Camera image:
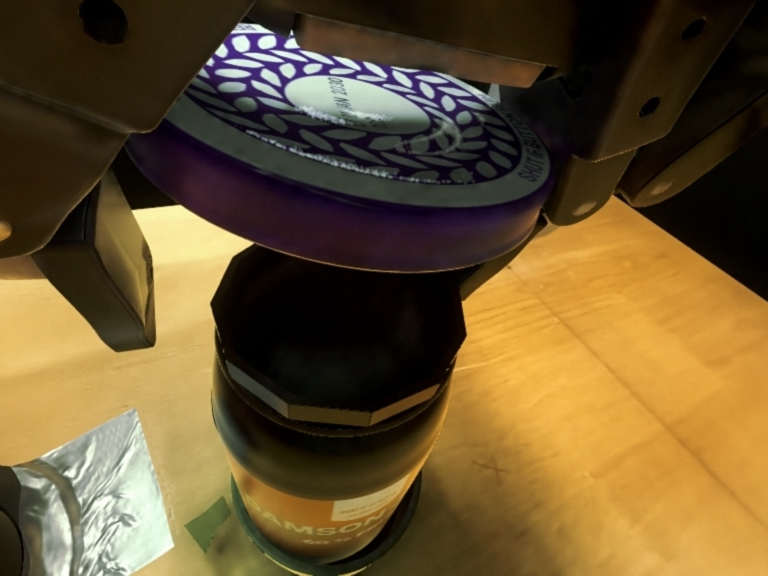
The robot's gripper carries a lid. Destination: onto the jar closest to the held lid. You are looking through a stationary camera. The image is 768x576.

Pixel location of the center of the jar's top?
(345, 294)
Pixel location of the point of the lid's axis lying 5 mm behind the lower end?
(358, 111)
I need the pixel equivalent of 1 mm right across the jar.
4.1
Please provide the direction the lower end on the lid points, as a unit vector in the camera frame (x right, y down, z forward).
[-0.24, 0.69, 0.68]
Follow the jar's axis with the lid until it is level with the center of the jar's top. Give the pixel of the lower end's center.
(337, 289)
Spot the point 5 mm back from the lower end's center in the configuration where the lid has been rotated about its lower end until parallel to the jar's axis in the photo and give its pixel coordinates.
(356, 110)
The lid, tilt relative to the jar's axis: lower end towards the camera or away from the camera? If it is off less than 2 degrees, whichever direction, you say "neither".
neither
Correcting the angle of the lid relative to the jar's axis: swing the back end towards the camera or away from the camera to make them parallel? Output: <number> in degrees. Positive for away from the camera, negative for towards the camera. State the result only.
-1
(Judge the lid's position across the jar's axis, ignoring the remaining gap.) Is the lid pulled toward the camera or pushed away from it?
pushed
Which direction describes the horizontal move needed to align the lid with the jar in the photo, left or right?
Right
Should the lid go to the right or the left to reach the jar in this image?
The right
